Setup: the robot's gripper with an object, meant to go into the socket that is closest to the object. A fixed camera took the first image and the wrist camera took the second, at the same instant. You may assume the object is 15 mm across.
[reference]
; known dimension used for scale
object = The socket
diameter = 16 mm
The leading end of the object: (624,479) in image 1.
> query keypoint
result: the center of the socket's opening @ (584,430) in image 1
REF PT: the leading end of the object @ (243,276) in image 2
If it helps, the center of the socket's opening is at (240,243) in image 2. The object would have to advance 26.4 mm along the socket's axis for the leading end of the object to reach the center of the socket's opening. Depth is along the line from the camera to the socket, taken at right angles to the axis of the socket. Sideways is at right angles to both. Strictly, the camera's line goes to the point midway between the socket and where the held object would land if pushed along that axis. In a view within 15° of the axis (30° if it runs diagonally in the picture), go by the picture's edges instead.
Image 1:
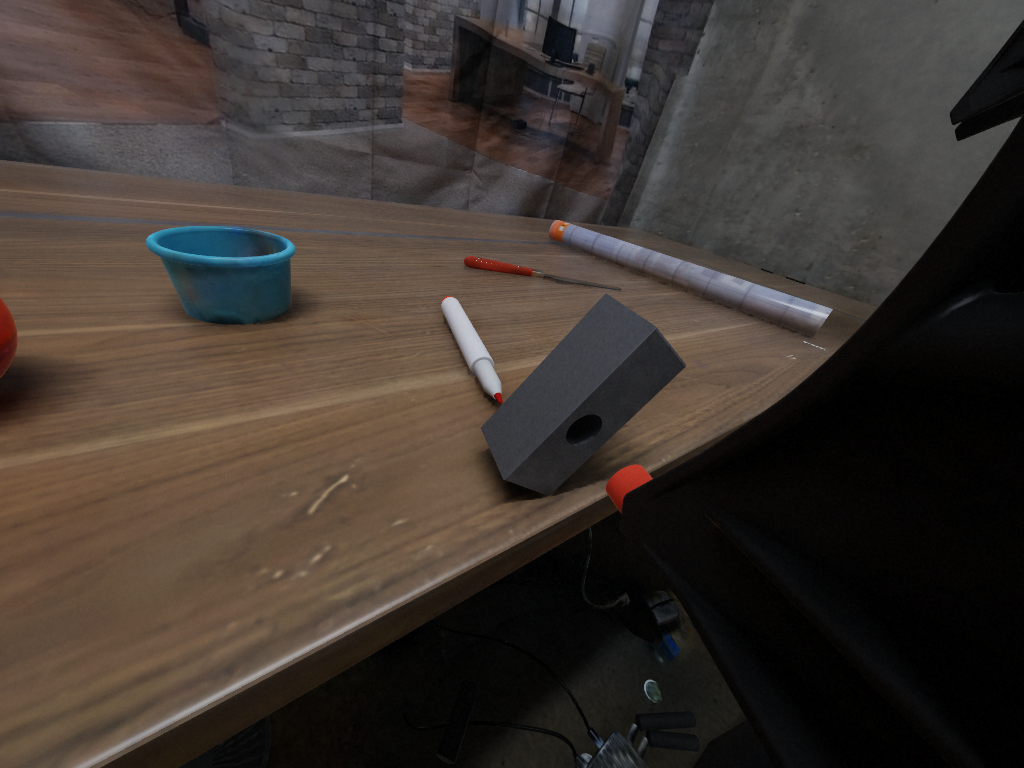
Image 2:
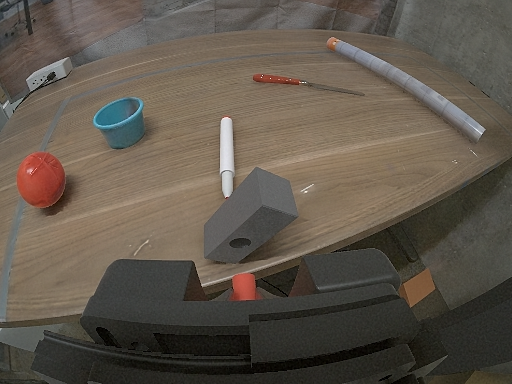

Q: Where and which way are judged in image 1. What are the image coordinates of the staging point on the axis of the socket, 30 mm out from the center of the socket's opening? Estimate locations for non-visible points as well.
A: (630,489)
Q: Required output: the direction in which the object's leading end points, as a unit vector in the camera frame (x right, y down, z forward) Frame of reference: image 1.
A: [-0.34, -0.57, 0.75]
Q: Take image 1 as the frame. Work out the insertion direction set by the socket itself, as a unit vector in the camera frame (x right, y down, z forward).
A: [-0.35, -0.56, 0.75]
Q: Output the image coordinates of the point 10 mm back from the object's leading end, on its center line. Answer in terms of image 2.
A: (244,290)
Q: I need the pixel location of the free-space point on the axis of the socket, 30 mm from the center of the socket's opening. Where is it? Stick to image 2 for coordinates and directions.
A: (243,282)
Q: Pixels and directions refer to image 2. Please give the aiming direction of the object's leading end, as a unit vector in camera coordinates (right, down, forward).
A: [-0.10, -0.77, 0.63]
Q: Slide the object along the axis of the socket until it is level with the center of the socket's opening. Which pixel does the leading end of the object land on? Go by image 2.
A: (240,242)
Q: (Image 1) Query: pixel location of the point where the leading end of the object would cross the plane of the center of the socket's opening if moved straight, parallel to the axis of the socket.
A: (584,428)
